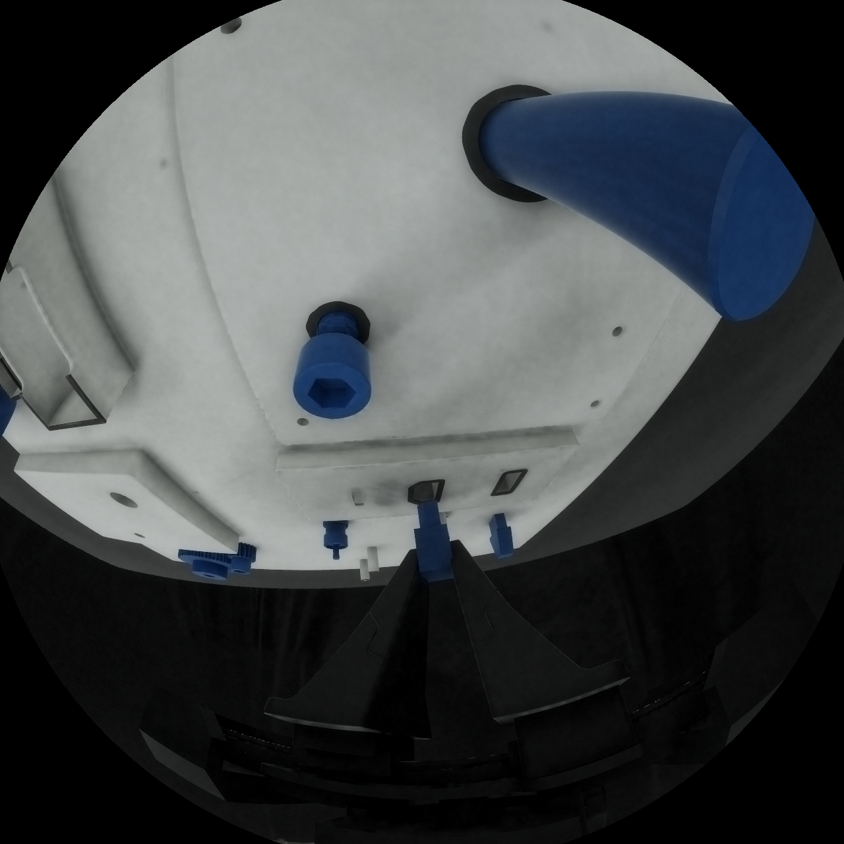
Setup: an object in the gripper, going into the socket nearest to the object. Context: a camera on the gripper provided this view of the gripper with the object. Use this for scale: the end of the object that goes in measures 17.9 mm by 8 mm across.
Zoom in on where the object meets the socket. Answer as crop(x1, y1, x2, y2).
crop(360, 440, 490, 570)
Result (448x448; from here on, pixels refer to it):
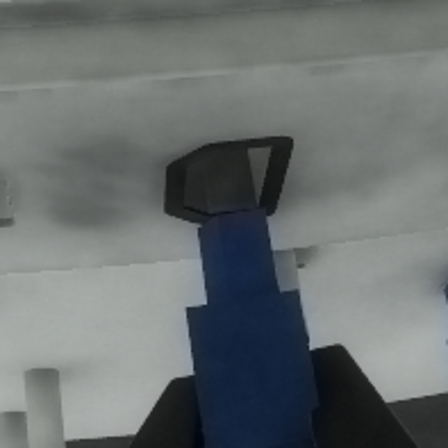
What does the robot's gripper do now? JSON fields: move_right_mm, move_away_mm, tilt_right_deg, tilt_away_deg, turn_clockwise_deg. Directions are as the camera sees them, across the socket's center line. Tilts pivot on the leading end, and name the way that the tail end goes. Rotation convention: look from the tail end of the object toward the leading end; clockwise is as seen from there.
{"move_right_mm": -0.3, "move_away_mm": -1.7, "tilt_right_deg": 0, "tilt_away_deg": 3, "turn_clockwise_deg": 8}
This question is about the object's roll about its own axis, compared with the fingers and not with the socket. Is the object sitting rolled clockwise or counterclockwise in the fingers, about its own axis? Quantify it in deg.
7° clockwise
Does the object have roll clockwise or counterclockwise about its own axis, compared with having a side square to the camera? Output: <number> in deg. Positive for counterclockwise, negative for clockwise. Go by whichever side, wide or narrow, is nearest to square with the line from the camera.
2
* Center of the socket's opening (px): (225, 185)
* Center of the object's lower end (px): (237, 244)
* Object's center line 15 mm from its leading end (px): (255, 363)
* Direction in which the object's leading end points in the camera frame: [-0.13, -0.75, 0.65]
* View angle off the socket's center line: 66°
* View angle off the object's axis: 66°
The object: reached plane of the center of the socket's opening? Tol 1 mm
No
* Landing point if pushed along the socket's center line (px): (228, 190)
